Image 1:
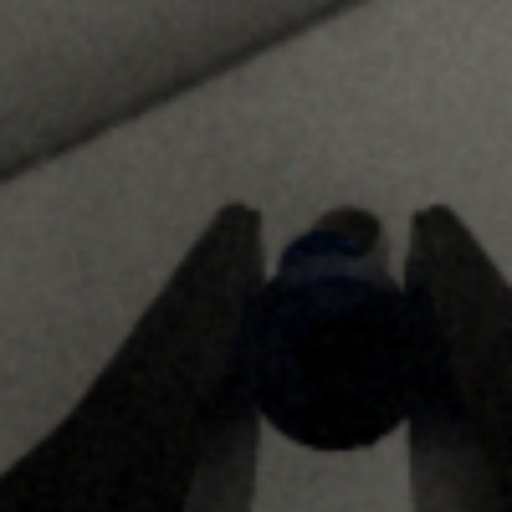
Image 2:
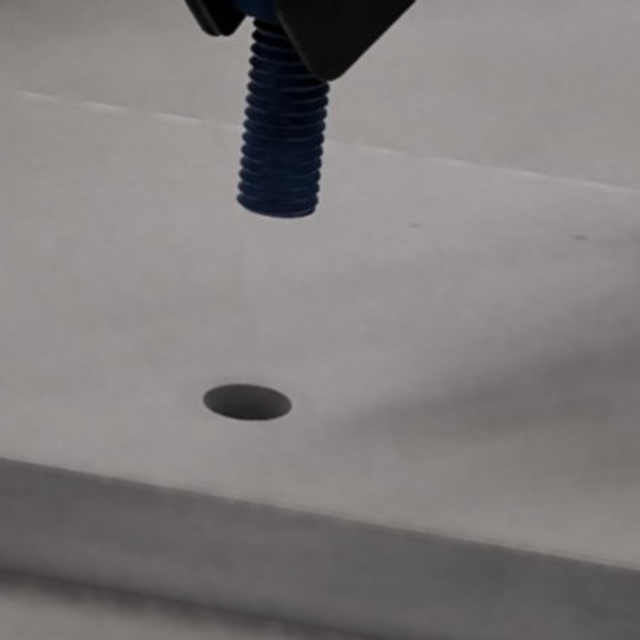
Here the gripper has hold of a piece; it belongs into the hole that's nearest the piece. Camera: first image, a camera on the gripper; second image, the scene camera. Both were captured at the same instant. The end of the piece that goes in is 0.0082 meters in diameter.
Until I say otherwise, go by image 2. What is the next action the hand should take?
Shift the piece 1.3 mm to the left and 4.0 mm away from the viewer. Then push it straight in.
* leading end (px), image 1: [322, 272]
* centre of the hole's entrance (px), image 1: [347, 249]
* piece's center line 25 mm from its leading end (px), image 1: [332, 347]
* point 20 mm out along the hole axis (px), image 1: [359, 290]
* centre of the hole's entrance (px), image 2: [247, 401]
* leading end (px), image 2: [276, 205]
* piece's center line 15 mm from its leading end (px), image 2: [290, 61]
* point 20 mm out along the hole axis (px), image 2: [262, 219]
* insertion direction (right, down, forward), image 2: [-0.09, 0.91, 0.41]
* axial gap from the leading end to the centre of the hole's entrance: 23.1 mm
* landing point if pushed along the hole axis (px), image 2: [258, 418]
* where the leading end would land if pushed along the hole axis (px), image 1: [314, 227]
